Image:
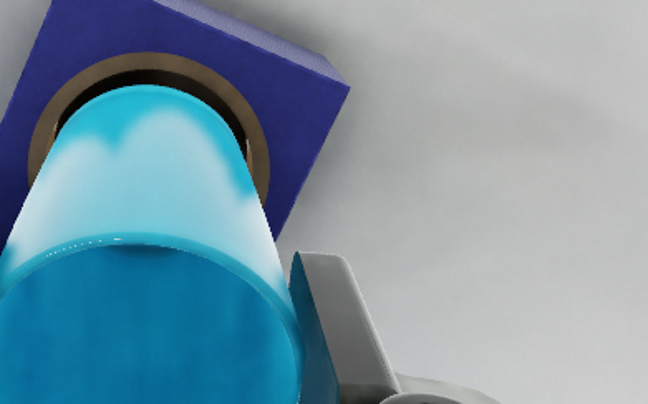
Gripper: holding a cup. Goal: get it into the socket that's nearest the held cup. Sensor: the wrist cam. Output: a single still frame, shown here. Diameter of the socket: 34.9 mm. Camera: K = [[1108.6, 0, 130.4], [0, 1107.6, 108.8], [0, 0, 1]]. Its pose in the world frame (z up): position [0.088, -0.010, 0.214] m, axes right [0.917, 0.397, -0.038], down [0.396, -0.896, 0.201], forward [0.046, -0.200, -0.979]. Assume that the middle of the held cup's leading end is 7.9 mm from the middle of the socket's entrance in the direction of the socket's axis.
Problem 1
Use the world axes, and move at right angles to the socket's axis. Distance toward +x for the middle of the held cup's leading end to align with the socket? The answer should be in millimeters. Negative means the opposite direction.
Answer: 1.0
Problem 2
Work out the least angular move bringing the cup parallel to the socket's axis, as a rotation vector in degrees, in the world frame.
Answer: [-12, -5, 0]
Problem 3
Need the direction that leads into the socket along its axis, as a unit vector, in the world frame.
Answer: [0.00, 0.00, -1.00]
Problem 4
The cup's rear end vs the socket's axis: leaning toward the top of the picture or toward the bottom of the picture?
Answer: Down
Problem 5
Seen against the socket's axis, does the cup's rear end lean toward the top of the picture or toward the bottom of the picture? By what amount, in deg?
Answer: Down, 13°
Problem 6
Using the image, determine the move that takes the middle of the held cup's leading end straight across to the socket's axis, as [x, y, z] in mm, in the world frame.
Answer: [1.0, -2.1, 0.0]
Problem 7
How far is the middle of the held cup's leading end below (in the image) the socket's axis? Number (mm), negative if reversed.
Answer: -2.3
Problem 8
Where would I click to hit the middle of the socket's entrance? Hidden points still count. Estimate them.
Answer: x=148, y=171
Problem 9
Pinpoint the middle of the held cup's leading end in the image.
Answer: x=146, y=170
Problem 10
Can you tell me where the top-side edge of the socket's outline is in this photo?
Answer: x=148, y=69
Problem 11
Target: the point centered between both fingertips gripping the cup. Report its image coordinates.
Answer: x=139, y=298
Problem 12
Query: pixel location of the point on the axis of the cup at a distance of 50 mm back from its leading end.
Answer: x=136, y=365
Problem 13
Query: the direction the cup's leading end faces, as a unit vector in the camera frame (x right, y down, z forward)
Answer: [0.04, -0.41, 0.91]
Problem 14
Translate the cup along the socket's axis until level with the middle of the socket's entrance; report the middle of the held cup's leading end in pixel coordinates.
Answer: x=147, y=158
